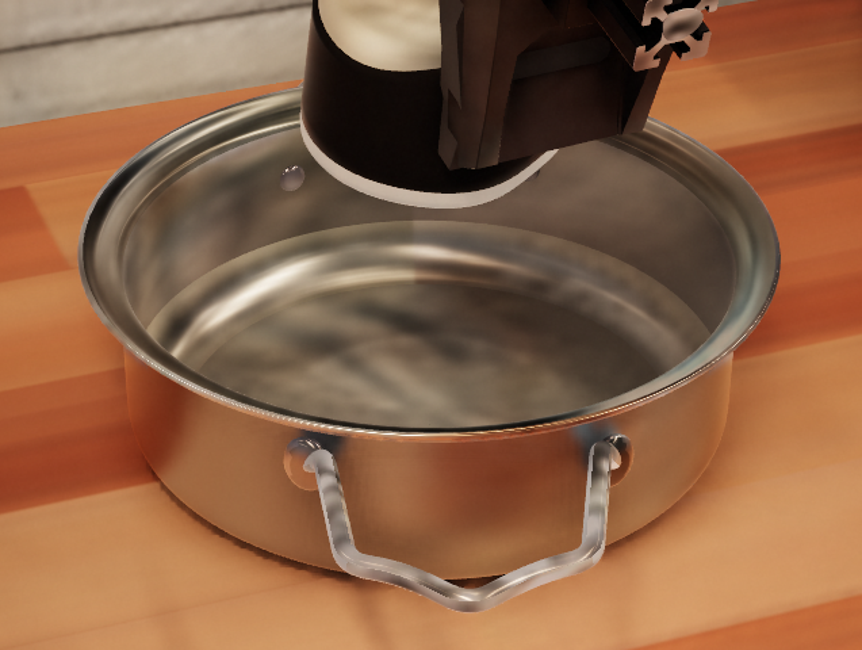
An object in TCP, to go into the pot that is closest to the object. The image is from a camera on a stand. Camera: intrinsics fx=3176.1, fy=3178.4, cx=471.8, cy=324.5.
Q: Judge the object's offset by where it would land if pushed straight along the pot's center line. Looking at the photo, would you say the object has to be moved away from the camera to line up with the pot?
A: No
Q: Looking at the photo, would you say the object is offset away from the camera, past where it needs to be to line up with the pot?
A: Yes
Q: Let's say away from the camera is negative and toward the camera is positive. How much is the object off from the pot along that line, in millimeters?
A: -1.5 mm
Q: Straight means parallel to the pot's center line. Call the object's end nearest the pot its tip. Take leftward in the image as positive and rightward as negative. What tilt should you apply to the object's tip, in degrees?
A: -6°
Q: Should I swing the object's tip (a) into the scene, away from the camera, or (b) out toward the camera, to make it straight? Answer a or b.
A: b
